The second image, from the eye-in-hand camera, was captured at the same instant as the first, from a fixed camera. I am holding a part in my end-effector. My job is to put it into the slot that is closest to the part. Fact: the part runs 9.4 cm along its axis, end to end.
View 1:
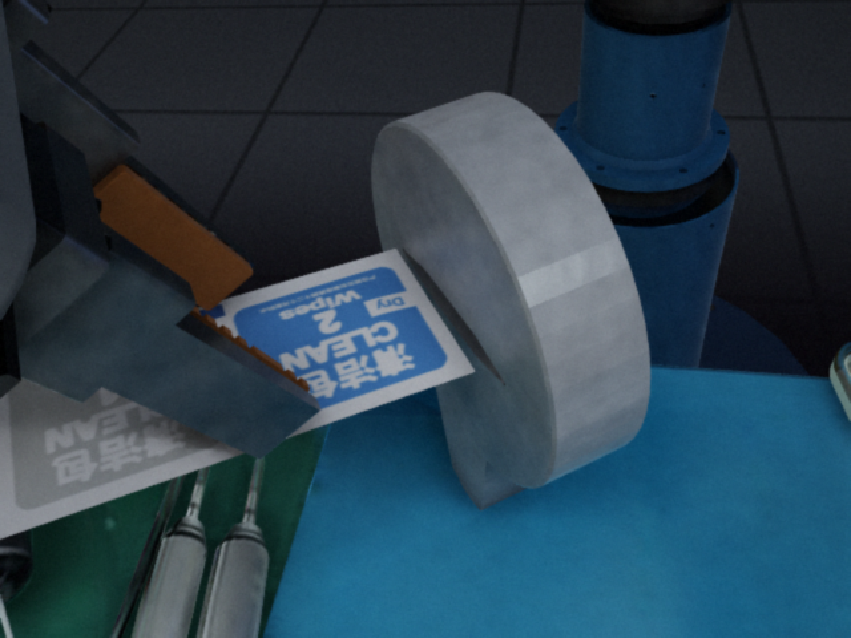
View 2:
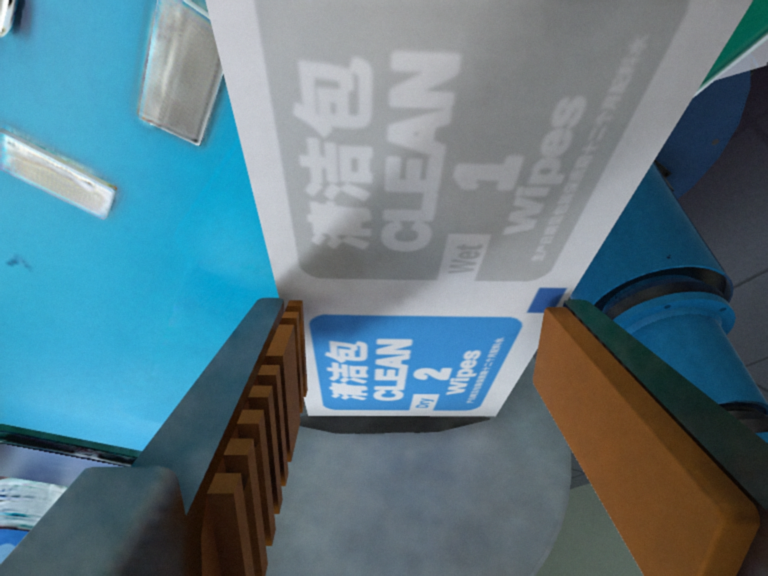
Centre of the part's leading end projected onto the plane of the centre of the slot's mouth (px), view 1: [442, 301]
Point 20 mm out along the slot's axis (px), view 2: [386, 379]
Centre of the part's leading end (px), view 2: [402, 415]
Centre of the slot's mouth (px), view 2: [387, 419]
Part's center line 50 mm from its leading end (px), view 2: [426, 287]
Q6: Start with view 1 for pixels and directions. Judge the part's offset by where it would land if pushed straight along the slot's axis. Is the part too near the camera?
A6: No
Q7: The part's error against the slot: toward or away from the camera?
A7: Away
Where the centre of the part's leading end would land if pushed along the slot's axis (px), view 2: [402, 419]
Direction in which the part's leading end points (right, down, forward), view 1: [0.92, -0.30, 0.26]
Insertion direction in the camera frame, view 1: [0.89, -0.37, 0.26]
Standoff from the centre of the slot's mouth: 2.5 mm
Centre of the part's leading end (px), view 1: [432, 305]
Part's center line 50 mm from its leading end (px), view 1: [215, 375]
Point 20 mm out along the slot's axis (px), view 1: [368, 344]
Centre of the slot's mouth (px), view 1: [449, 311]
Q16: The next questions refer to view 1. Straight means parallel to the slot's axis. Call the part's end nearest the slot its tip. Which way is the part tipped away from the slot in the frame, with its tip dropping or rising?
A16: dropping
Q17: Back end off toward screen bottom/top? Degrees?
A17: Toward screen top, 4°
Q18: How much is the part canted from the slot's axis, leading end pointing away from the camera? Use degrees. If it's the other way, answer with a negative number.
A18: 0
